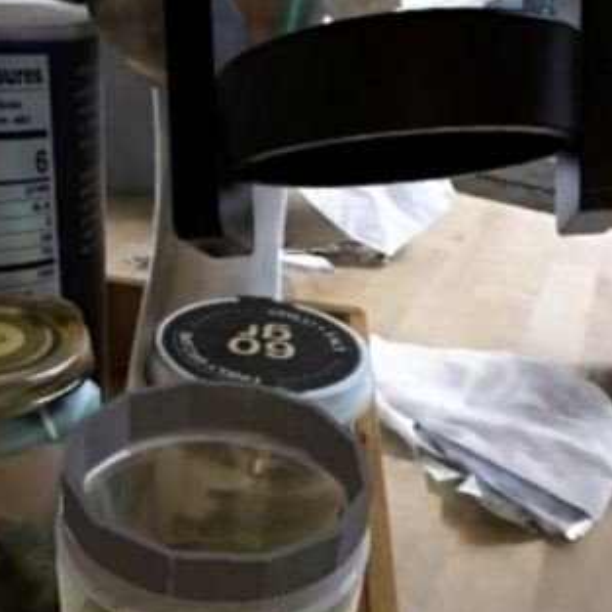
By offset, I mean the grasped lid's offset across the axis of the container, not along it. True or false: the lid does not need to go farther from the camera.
True

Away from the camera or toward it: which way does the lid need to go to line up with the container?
toward

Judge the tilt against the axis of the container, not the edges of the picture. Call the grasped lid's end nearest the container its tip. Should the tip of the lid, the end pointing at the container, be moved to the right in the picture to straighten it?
No

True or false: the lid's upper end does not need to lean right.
false

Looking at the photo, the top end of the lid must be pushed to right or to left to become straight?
right

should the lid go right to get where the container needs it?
no

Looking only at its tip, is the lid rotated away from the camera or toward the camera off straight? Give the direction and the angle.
Toward the camera, 22°

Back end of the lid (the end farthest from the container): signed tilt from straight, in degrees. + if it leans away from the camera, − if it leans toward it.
22°

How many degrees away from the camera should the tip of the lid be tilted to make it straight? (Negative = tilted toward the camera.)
22°
